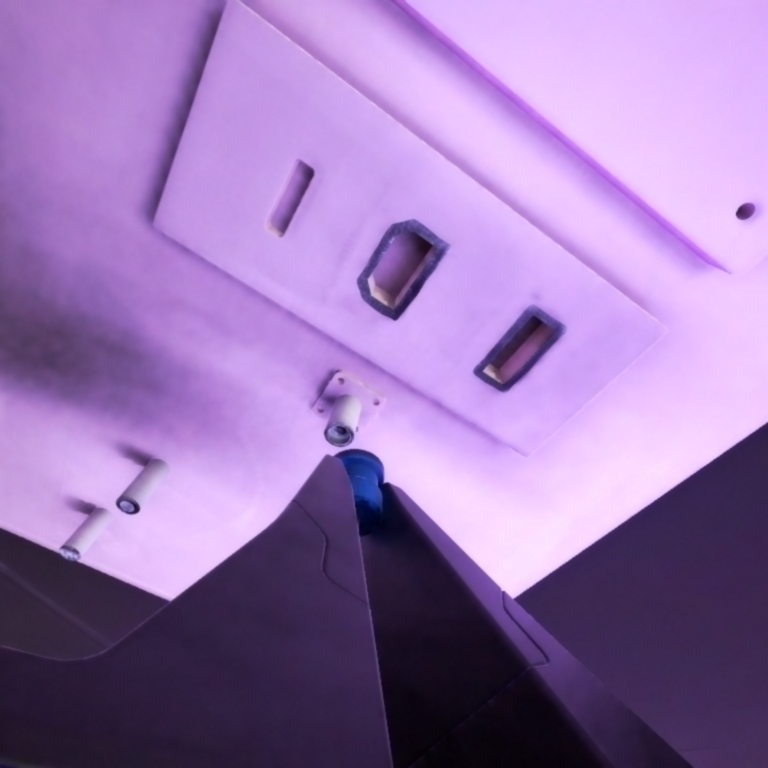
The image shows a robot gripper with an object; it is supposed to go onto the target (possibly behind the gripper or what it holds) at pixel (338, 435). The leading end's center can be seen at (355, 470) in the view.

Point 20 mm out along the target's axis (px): (323, 486)
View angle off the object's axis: 41.9°
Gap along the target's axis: 1.61 cm
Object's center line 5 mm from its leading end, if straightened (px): (352, 484)
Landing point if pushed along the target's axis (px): (364, 430)
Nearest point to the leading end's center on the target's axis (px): (326, 475)
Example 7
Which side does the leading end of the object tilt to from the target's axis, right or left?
Left
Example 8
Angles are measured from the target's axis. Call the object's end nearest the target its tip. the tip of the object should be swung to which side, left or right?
right
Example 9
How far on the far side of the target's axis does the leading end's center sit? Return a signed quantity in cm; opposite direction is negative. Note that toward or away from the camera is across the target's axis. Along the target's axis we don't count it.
-0.39
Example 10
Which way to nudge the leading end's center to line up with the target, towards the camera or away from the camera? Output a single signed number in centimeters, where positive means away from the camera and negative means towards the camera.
0.39
